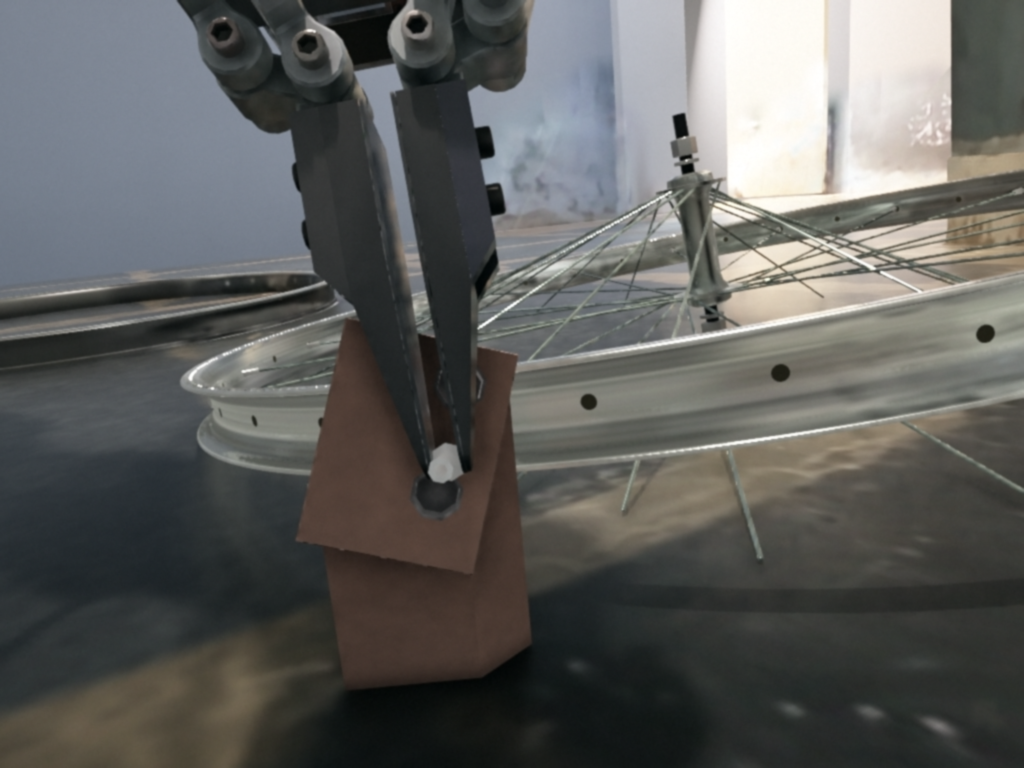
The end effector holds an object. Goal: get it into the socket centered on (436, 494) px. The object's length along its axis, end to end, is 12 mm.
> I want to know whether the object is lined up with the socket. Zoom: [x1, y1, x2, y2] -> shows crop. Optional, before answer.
[350, 340, 590, 580]
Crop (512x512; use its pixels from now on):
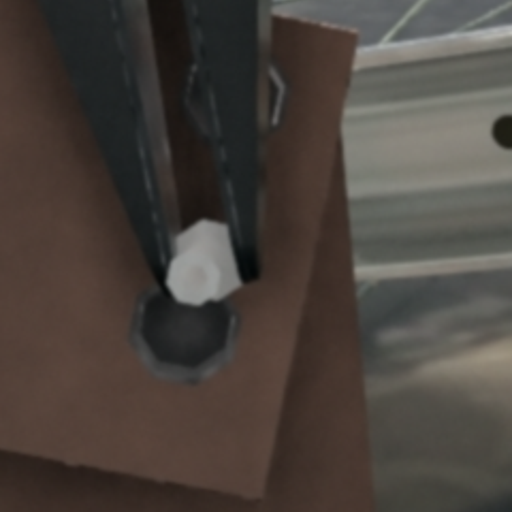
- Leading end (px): (212, 257)
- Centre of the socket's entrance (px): (185, 328)
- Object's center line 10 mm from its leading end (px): (197, 274)
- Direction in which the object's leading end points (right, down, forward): [0.02, -0.02, 1.00]
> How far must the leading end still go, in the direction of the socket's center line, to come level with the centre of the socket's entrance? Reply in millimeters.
Hard to tell when looking along the axis: probably 11 to 27 mm. A look from the side would help.
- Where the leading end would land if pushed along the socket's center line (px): (209, 243)
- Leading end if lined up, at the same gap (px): (183, 357)
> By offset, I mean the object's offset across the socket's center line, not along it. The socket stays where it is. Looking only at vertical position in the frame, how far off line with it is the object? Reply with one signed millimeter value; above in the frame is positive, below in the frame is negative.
+7.6 mm
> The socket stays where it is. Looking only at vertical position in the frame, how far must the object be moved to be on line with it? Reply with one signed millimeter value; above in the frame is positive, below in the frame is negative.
-7.6 mm
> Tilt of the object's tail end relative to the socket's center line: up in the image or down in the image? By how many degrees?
Down, 3°
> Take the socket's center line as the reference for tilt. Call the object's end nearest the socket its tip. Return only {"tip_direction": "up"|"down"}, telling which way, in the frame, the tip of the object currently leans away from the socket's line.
{"tip_direction": "up"}
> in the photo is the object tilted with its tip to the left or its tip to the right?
right
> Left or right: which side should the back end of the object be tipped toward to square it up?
Right
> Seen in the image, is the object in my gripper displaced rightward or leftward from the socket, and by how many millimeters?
Rightward, 2.2 mm
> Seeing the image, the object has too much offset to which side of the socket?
The right
